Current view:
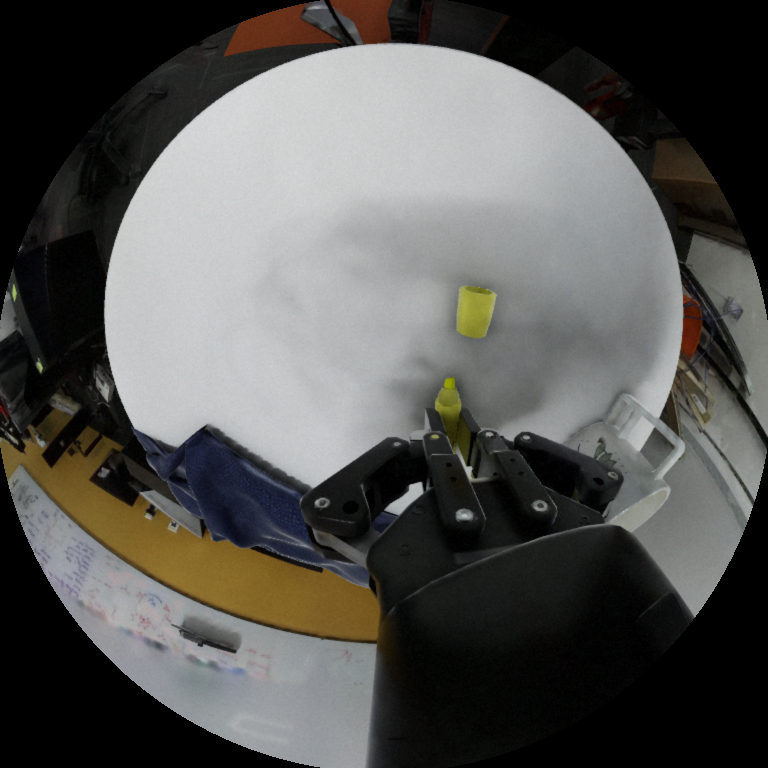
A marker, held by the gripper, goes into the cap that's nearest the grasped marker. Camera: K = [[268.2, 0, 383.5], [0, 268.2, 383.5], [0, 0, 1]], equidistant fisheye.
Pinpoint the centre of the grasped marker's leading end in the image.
(450, 376)
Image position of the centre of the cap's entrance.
(471, 331)
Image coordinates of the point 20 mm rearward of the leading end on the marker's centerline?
(448, 406)
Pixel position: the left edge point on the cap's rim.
(457, 329)
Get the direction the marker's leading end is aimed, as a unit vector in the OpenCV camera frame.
[-0.03, -0.92, -0.38]
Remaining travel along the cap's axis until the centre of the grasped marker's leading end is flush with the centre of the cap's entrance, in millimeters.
29 mm
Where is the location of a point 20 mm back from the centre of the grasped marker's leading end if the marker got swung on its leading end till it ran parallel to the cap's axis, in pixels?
(445, 403)
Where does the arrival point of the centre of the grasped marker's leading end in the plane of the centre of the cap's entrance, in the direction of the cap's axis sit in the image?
(459, 330)
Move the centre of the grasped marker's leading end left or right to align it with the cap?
Right
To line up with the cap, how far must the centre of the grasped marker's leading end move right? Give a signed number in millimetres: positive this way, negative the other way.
6
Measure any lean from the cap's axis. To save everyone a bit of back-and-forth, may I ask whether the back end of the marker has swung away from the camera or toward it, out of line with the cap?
Toward
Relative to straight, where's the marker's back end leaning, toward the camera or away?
It's leaning toward the camera.
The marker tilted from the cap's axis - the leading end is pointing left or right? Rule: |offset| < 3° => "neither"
Left
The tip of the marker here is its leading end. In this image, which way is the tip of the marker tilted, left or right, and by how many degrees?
Left, 7 degrees
